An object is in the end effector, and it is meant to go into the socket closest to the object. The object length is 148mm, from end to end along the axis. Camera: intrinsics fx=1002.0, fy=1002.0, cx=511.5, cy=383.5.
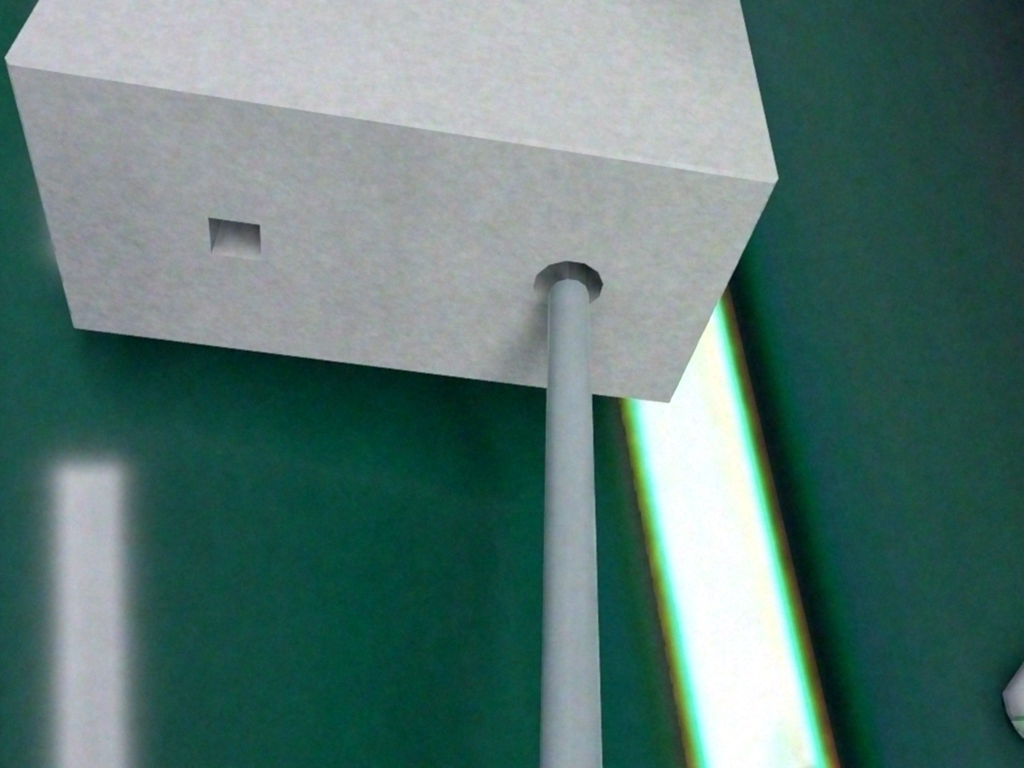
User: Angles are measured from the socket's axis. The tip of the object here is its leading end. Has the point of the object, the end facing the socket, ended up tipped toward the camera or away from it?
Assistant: Away from it
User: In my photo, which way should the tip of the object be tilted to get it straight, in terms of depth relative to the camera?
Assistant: Toward the camera
